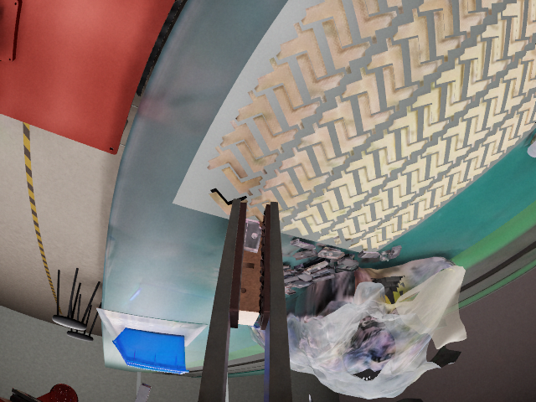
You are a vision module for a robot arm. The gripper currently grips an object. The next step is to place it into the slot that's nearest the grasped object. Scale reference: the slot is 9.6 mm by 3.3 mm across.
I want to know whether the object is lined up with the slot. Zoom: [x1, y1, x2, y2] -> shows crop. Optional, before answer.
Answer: [200, 190, 300, 290]
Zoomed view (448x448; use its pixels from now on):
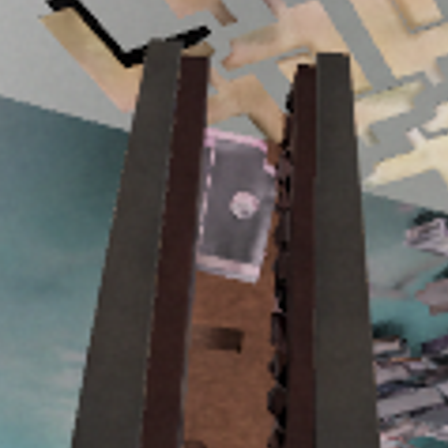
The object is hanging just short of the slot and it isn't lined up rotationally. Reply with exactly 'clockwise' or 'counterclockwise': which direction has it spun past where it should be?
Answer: clockwise
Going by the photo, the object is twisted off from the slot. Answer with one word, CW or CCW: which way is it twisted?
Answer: CW
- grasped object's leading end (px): [222, 267]
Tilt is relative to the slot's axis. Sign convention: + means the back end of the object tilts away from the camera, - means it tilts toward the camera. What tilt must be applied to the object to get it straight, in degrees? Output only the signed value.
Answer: -11
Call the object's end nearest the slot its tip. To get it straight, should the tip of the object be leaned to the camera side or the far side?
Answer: Lean it 11° to the far side.
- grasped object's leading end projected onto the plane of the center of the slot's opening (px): [210, 322]
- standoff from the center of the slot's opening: 15 mm
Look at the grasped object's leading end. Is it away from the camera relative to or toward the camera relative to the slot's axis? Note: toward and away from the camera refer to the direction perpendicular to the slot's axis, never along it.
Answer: away
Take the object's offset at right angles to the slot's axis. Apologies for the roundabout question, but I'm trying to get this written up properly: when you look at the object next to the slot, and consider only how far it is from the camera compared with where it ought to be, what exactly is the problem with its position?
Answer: It's too far from the camera
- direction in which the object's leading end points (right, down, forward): [-0.16, 0.76, 0.63]
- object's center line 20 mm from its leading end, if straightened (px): [242, 178]
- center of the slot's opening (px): [206, 336]
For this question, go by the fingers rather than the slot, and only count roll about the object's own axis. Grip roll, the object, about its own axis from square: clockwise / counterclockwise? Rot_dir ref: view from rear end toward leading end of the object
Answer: clockwise
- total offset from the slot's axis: 2 mm
